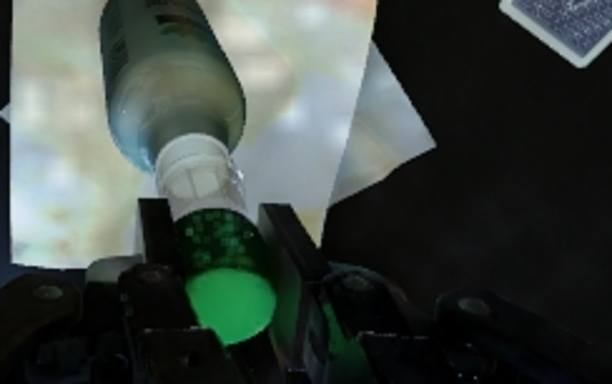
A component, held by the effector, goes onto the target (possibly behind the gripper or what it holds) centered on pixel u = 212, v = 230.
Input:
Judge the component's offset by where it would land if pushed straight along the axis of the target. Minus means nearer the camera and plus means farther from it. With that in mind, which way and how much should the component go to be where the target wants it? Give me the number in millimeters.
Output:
+3.8 mm
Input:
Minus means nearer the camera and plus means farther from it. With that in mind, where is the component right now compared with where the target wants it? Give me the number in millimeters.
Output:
-3.8 mm
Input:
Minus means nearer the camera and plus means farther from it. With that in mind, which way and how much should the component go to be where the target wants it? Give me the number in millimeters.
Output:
+3.8 mm
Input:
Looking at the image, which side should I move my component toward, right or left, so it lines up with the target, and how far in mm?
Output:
Right, 1.9 mm
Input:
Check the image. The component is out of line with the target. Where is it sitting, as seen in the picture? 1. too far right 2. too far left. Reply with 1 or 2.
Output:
2
